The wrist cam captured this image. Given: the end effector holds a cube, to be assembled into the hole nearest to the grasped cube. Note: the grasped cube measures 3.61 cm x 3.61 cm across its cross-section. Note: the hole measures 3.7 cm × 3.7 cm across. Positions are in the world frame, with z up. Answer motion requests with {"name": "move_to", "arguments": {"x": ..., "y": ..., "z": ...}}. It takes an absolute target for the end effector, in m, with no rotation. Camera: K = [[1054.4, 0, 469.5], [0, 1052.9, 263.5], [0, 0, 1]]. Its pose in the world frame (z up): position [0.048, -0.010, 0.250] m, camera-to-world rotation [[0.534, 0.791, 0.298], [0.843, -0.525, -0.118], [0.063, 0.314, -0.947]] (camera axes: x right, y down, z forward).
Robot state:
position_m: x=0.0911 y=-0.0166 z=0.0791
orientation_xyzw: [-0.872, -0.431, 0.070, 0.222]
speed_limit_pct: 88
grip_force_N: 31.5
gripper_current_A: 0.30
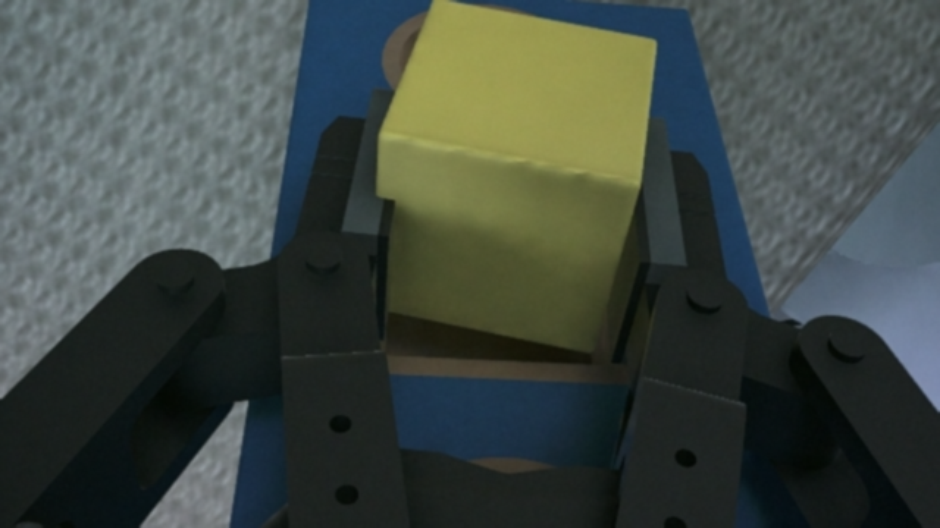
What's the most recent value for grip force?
31.5 N
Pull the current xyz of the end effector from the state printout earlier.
x=0.0911 y=-0.0166 z=0.0791
